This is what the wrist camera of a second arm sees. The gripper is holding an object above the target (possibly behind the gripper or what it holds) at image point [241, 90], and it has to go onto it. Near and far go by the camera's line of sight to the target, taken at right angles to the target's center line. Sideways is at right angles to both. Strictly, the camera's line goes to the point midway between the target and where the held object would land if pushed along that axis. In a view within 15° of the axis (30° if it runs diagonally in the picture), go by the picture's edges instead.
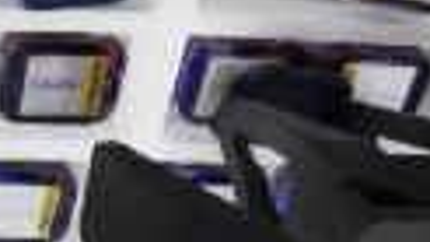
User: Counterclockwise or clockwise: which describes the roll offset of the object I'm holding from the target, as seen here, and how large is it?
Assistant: Clockwise, 9°.

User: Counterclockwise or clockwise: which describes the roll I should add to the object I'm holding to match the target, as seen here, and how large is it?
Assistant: Counterclockwise, 9°.

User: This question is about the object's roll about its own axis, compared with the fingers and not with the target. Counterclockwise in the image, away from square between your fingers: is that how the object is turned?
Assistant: No

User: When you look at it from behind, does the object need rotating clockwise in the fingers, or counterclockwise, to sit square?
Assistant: counterclockwise

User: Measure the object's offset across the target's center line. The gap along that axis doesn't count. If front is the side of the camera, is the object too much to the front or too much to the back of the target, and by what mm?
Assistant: Too much to the back, 13.0 mm.

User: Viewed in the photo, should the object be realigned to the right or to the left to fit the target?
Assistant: Left

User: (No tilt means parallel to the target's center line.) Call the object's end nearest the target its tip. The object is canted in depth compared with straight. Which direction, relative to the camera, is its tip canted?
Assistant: Toward the camera

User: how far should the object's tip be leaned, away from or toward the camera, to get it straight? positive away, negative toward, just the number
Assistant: +5°

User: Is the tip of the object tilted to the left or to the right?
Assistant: The tip is tilted to the right.

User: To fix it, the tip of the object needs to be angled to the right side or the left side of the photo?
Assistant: It needs to be angled to the left side.

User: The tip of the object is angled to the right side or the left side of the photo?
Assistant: It is angled to the right side.
